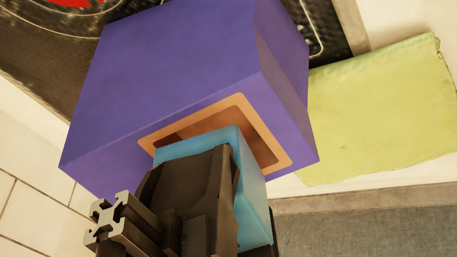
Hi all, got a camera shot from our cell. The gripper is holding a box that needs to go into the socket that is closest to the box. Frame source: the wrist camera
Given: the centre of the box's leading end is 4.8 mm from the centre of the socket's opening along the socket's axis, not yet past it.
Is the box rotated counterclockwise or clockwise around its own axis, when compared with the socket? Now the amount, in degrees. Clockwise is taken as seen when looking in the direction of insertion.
Clockwise, 8.4°
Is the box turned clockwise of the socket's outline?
Yes.
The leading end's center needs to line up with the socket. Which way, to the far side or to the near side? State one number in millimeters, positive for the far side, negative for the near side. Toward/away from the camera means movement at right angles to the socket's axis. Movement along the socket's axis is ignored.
0.1
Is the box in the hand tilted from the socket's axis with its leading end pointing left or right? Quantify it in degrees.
Right, 0.2°
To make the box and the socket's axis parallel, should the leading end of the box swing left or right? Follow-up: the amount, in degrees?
Left, 0.2°
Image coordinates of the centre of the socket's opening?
[217, 152]
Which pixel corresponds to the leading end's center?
[211, 162]
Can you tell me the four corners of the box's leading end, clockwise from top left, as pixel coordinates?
[153, 147], [236, 121], [265, 176], [190, 197]
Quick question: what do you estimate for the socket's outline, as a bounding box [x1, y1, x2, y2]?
[150, 103, 280, 193]
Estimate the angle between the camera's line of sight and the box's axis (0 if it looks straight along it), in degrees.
48.1°
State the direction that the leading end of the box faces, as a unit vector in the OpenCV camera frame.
[-0.04, -0.69, 0.72]
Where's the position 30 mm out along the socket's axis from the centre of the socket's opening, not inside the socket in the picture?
[220, 222]
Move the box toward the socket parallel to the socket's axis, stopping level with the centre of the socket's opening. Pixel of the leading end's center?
[211, 152]
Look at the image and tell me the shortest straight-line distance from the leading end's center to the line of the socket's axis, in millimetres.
2.2 mm
